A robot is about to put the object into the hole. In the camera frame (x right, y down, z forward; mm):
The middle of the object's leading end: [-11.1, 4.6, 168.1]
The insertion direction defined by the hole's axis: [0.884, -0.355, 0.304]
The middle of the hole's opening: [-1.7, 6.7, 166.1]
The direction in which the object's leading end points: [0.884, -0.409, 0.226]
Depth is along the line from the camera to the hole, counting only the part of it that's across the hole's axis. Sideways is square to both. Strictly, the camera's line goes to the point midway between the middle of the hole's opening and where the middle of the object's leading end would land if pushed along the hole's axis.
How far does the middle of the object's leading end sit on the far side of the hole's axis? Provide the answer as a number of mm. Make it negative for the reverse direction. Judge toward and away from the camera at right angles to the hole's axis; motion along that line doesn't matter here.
4
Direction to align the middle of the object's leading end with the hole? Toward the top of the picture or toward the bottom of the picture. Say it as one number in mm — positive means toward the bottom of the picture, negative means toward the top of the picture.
5
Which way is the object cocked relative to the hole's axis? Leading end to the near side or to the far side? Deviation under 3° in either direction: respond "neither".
near side
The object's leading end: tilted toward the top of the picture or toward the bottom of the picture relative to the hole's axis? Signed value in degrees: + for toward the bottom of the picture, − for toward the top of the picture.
-3
